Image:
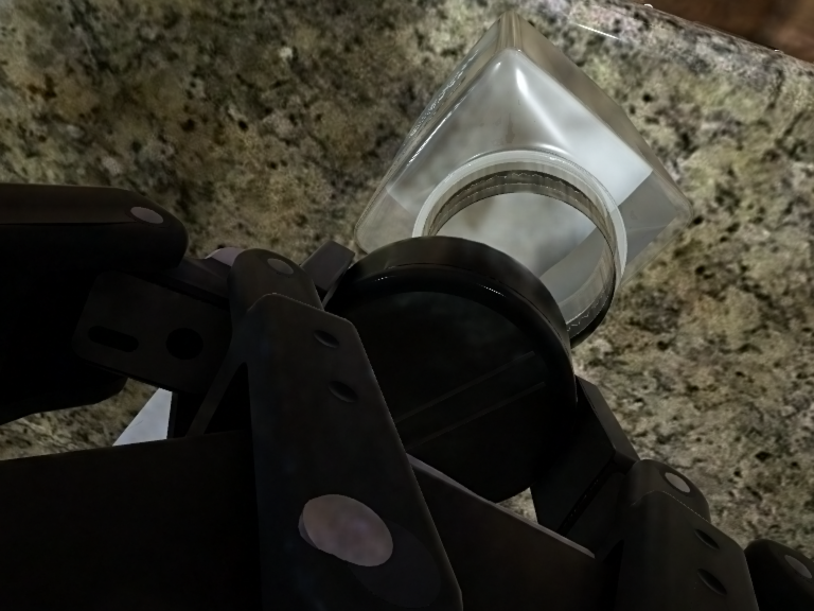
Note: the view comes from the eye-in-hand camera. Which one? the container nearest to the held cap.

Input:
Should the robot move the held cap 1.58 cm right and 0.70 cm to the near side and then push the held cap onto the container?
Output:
No. Tilt the held cap's tail end 4° to the far side, pivoting on its leading end. Then make that move, and slide it straight on.

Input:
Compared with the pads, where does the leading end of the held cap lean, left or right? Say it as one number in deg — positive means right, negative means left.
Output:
0
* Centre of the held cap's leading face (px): (440, 354)
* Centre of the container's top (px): (516, 284)
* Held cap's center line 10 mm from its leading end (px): (435, 378)
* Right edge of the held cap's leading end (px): (569, 367)
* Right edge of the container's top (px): (620, 292)
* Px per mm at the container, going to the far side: 3.7
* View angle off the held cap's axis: 30°
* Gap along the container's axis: 2.26 cm
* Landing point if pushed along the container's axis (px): (449, 304)
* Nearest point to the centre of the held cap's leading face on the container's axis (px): (517, 333)
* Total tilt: 4°
